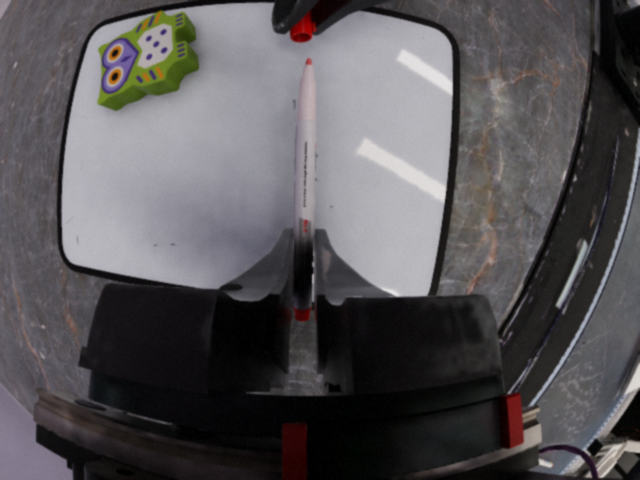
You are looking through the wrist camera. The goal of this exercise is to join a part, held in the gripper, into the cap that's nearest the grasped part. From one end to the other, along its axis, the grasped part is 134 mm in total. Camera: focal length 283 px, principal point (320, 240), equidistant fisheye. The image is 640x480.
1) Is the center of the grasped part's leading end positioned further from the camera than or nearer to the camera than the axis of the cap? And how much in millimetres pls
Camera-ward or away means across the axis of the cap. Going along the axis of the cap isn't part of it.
Further, 4.0 mm
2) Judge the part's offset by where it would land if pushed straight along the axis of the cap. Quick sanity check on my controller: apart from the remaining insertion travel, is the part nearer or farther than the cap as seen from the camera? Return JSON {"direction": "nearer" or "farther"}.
{"direction": "farther"}
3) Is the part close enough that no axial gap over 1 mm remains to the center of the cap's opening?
No
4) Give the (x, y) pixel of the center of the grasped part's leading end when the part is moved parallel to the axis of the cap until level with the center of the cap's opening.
(307, 41)
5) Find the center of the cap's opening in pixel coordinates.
(301, 37)
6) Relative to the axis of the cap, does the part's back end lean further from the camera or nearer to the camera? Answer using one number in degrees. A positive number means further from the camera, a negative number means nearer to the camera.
4
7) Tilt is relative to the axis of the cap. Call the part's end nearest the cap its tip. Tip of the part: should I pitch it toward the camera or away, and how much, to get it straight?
Away, 4°
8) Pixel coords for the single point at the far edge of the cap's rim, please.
(301, 41)
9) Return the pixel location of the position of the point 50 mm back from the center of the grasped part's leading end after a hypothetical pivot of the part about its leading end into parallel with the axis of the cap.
(316, 157)
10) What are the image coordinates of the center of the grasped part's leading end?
(309, 58)
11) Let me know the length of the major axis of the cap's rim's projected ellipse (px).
19 px
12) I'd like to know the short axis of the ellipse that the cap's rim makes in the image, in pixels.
9 px
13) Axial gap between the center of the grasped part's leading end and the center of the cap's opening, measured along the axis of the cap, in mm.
10.2 mm
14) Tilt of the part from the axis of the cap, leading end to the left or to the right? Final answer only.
Right
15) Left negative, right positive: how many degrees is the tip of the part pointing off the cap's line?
6°
